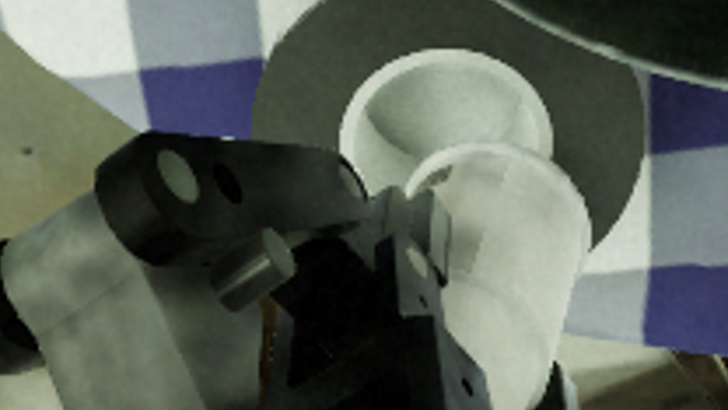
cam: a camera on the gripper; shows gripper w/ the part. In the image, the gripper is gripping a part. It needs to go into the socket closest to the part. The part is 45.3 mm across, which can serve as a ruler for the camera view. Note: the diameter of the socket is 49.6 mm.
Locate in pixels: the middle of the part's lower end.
(493, 224)

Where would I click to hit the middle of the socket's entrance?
(445, 147)

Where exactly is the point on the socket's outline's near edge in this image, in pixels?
(435, 62)

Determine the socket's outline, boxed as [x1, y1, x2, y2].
[353, 62, 537, 225]

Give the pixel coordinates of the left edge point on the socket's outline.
(354, 155)

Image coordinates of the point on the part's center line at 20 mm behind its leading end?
(478, 268)

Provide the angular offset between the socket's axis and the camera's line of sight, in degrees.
28.8

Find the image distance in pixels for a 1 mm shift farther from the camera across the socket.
3.3

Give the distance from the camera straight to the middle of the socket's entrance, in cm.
23.6 cm

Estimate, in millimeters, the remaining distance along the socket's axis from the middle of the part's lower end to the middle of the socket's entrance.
28 mm

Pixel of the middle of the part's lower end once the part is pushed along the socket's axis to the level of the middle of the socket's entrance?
(484, 165)

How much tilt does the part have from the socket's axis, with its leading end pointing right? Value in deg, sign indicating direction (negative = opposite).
14.0

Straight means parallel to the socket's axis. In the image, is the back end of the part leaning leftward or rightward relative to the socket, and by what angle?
Leftward, 14.0°

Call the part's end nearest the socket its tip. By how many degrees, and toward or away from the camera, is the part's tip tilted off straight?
6.1 degrees, away from the camera.

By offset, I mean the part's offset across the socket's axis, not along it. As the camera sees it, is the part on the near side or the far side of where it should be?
the far side

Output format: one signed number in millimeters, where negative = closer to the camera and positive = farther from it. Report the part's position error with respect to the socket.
7

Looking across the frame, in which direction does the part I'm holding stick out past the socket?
To the right.

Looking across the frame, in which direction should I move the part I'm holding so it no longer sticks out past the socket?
To the left.
